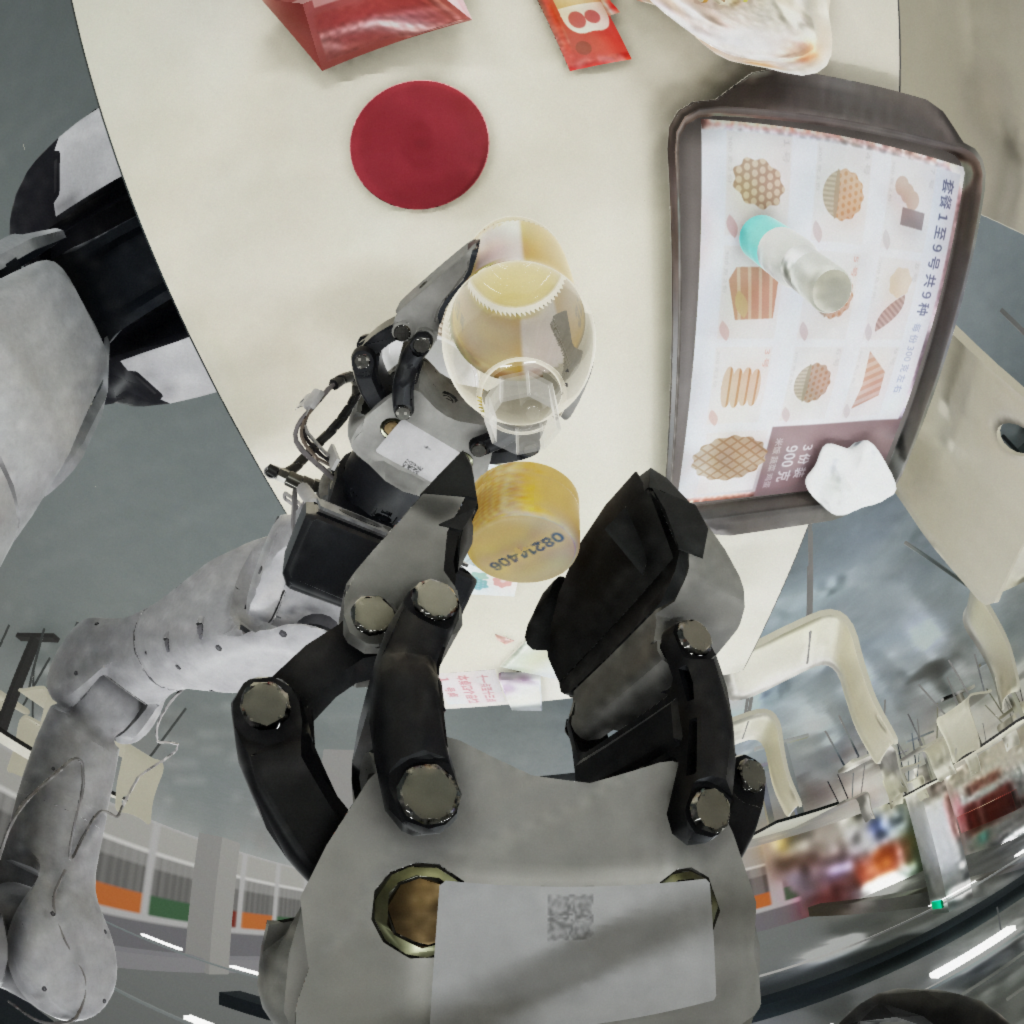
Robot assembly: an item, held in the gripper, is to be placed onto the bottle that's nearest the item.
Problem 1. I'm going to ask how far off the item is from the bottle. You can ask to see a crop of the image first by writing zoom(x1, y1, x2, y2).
zoom(360, 320, 650, 610)
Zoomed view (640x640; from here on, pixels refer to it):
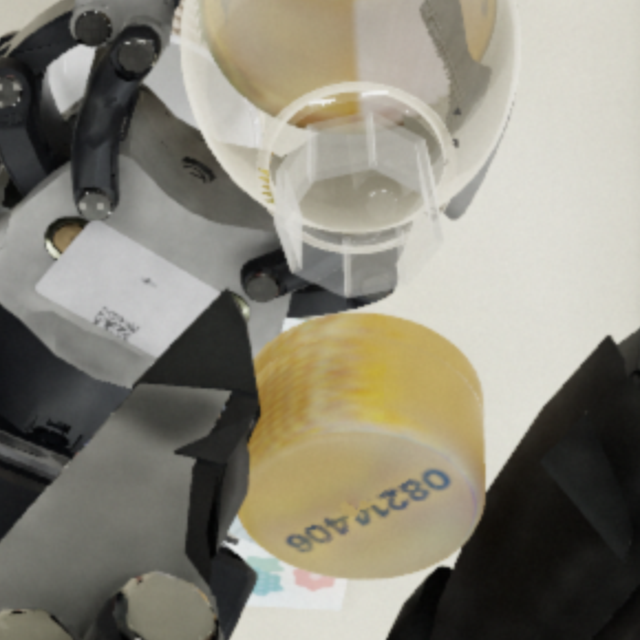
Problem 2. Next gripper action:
Swing the item's tail end 4 degrees right, pivoting on its leading end. Move the item 2.7 mm to the near side. Then slide it straight on.
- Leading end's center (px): x=362, y=400
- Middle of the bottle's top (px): x=359, y=233
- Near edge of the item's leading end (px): x=357, y=309
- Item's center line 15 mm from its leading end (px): x=358, y=496
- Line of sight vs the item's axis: 45 degrees
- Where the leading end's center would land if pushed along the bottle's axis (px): x=354, y=248
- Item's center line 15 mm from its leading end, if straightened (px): x=367, y=495
